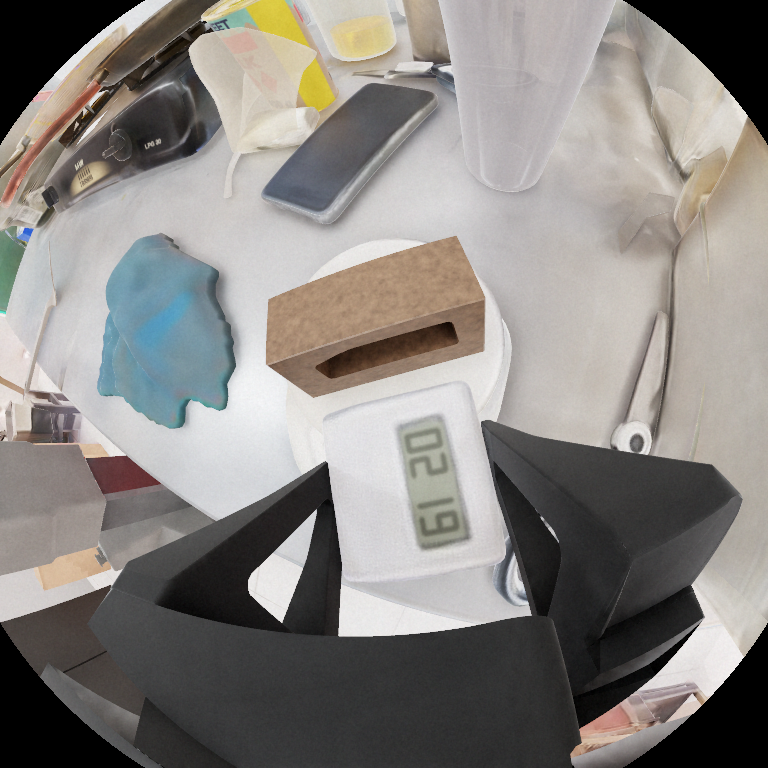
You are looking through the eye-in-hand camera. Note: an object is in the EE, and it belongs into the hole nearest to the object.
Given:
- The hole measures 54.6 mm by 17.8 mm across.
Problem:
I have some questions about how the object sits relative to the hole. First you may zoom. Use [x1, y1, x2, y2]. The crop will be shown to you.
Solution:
[220, 200, 610, 590]
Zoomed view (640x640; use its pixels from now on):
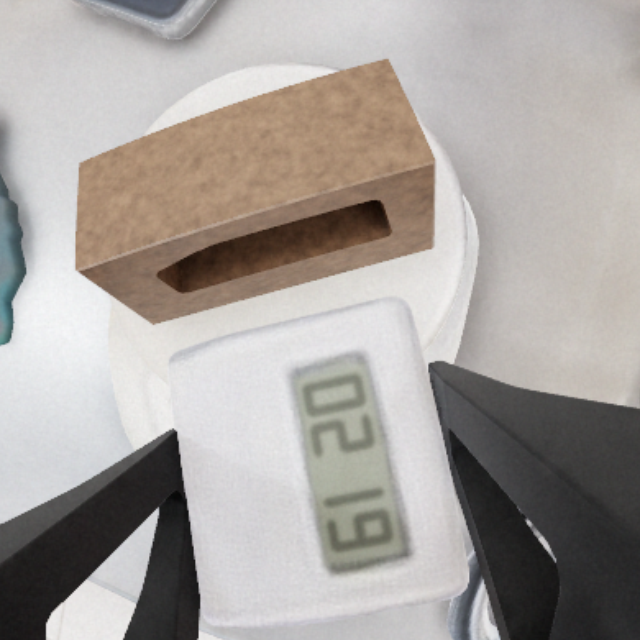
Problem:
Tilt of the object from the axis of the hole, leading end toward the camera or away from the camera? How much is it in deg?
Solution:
toward, 4 degrees
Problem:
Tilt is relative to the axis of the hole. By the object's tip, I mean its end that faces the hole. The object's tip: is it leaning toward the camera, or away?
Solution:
toward
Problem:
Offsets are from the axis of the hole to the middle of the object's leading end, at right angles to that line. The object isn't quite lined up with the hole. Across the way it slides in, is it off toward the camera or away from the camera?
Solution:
away
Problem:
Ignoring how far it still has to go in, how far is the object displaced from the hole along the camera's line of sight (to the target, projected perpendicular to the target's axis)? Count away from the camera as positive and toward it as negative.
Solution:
+2 mm
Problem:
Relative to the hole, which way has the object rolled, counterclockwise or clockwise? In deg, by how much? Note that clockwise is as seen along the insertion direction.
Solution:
clockwise, 1 degree
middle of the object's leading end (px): (287, 329)
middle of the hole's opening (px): (271, 249)
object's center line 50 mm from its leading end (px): (330, 567)
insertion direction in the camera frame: [-0.16, -0.90, 0.41]
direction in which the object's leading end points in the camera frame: [-0.17, -0.92, 0.35]
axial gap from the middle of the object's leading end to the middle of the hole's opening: 19 mm
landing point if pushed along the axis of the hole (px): (272, 253)
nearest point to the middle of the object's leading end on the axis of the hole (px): (286, 326)
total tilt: 4 degrees
